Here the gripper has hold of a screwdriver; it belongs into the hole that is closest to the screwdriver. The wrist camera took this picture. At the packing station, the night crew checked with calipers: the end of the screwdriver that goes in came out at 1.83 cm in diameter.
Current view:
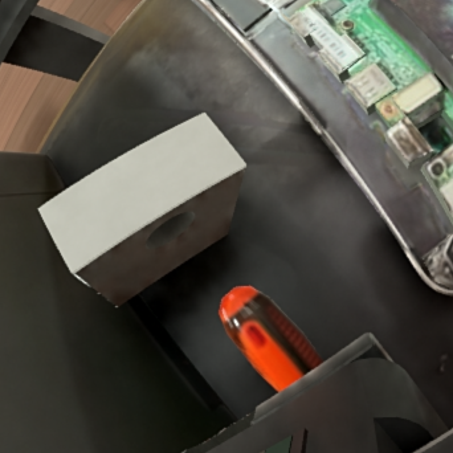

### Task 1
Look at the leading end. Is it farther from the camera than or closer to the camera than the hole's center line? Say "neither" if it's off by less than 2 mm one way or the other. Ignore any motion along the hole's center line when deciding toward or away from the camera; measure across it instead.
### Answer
closer

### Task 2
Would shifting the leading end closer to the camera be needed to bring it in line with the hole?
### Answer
no

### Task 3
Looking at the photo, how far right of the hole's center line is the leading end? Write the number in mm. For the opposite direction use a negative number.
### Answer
4.0

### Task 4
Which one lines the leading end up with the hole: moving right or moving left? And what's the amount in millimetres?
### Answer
left, 4.0 mm

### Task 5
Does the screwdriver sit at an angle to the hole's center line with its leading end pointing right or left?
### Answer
left

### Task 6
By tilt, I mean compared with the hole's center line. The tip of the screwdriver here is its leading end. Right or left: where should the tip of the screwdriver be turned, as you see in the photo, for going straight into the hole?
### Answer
right

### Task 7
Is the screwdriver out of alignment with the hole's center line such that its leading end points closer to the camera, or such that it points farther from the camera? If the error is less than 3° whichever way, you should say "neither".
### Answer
closer

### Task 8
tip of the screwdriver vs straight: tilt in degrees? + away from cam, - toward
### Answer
-6°
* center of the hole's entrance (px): (170, 230)
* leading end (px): (228, 292)
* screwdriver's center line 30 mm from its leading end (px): (289, 362)
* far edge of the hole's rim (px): (175, 237)
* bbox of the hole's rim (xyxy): [145, 211, 194, 248]
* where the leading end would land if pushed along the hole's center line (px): (177, 220)
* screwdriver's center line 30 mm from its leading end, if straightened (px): (284, 369)
